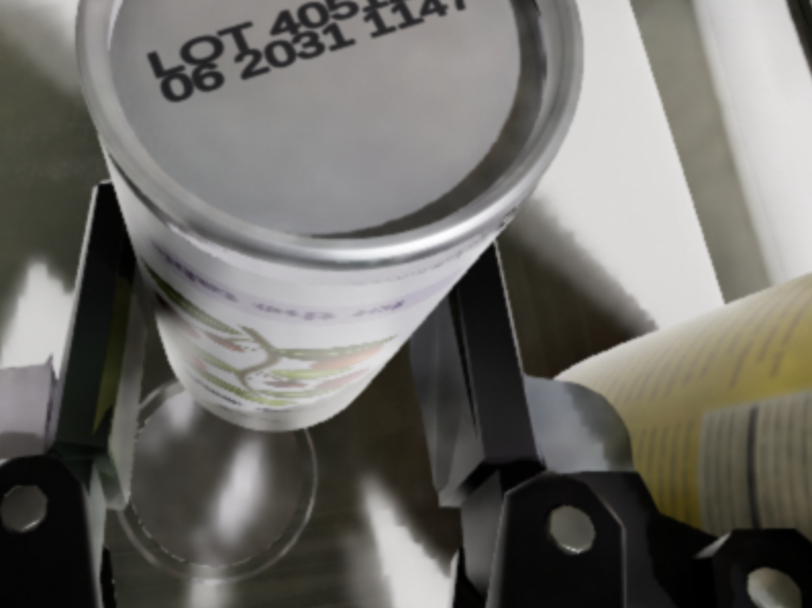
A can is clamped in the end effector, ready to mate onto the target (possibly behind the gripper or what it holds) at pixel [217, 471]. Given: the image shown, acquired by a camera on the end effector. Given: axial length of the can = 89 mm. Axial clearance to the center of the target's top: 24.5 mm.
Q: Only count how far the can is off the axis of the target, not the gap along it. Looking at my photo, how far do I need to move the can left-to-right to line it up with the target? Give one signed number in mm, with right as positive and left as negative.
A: -7.2 mm
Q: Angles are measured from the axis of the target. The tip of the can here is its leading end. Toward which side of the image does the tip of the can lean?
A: Right
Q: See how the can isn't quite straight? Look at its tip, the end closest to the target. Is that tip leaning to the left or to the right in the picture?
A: Right
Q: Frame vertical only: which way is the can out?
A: Toward the top
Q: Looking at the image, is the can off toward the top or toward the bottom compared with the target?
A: It's off toward the top of the image.
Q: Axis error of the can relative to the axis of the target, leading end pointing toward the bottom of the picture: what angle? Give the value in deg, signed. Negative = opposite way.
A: 1
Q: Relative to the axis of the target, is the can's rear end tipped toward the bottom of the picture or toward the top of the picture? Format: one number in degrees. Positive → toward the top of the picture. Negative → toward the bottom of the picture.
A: 1
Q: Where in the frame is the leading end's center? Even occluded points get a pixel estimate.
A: [274, 315]
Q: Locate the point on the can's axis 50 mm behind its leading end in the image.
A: [295, 211]
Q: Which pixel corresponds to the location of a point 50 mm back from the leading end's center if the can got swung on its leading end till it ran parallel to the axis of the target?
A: [339, 219]
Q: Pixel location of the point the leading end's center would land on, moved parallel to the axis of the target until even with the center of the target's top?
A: [255, 343]
